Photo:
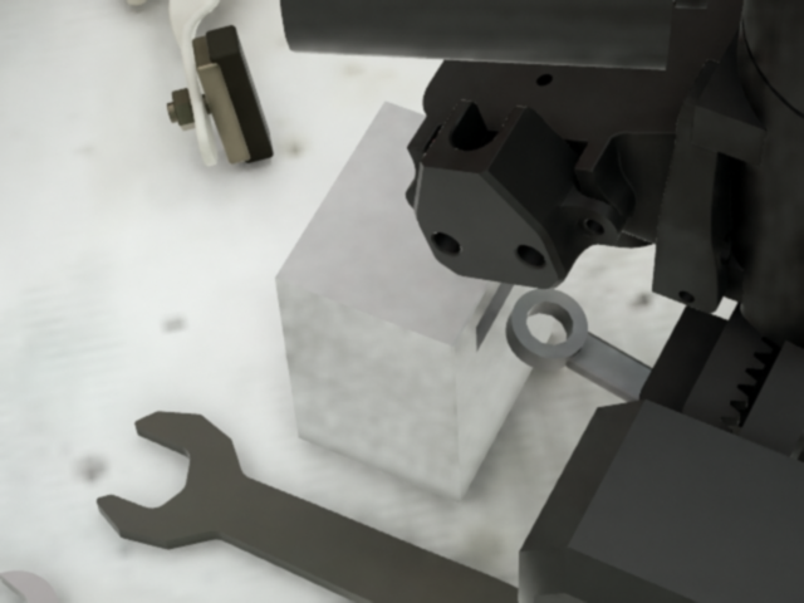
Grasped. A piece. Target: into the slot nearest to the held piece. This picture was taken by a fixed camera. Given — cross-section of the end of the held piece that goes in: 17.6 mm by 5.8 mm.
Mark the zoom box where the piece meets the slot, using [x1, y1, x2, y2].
[450, 180, 690, 420]
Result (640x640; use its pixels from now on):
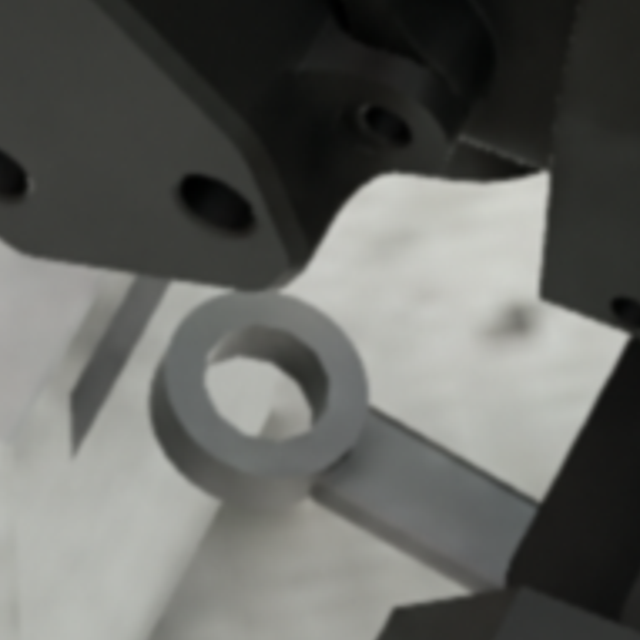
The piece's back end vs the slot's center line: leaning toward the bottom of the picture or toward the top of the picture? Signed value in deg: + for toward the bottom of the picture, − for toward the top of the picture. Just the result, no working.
8.5
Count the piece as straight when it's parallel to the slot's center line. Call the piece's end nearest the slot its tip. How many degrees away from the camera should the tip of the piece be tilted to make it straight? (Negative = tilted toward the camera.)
11.9°
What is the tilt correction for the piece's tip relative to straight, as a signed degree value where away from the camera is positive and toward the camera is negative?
+11.9°
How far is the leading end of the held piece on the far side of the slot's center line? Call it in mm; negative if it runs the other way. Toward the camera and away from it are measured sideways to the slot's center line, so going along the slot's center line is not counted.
-0.3
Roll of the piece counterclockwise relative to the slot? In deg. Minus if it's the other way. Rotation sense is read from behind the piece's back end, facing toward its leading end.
-0.9
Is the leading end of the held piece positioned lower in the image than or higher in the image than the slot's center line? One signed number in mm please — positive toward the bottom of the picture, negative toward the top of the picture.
0.2
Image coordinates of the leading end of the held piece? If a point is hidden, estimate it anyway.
(167, 346)
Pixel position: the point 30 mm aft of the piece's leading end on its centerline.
(481, 521)
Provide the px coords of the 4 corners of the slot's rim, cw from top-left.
(181, 195), (180, 264), (72, 460), (70, 393)
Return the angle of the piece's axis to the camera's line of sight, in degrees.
88.4°
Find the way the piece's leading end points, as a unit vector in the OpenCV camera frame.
[-0.87, -0.49, 0.07]
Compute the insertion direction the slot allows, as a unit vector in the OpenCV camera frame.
[-0.90, -0.34, 0.28]
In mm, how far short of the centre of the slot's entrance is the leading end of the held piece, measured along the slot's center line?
3.9 mm
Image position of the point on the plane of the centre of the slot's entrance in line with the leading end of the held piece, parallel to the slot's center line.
(124, 330)
